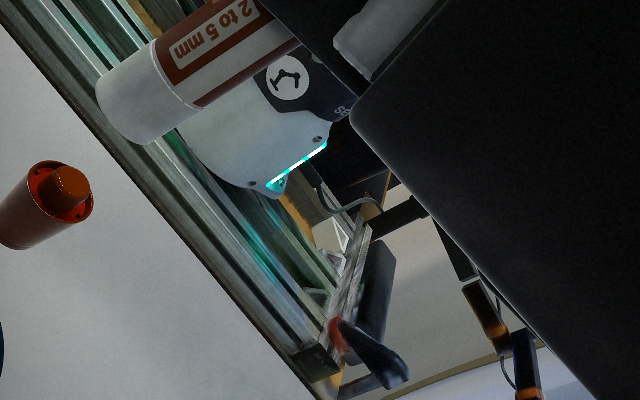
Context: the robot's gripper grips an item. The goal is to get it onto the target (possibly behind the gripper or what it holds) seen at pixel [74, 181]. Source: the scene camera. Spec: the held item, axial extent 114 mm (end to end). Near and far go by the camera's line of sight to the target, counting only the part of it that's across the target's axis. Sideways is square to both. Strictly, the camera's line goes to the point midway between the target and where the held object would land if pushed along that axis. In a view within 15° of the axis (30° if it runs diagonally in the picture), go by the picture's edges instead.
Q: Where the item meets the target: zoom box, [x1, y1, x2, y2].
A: [0, 0, 300, 300]
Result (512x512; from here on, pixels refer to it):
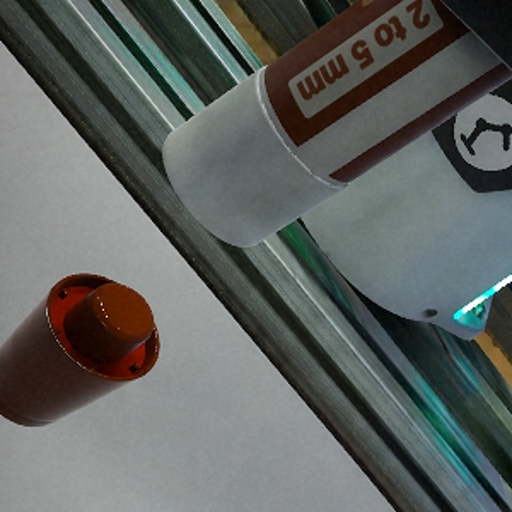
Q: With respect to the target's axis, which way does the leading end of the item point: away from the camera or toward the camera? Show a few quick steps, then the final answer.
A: If it were straight, the item would be seen about 55° from end-on
It's seen about 61° from end-on
Its rear end leans 61 - 55 = 6° away from the camera, so its leading end points toward the camera
=> toward
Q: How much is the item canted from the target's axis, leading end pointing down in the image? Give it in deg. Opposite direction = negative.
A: -4
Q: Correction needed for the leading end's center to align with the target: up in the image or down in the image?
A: down
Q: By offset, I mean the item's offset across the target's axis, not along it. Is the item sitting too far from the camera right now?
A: No
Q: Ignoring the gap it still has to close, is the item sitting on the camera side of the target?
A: Yes
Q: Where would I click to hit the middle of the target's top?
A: (127, 309)
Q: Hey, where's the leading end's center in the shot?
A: (215, 189)
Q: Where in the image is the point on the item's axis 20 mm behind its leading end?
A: (328, 112)
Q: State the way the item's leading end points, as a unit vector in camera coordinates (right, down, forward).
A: [-0.84, 0.45, 0.30]
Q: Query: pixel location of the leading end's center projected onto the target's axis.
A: (252, 213)
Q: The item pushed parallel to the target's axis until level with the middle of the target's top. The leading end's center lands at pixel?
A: (89, 291)
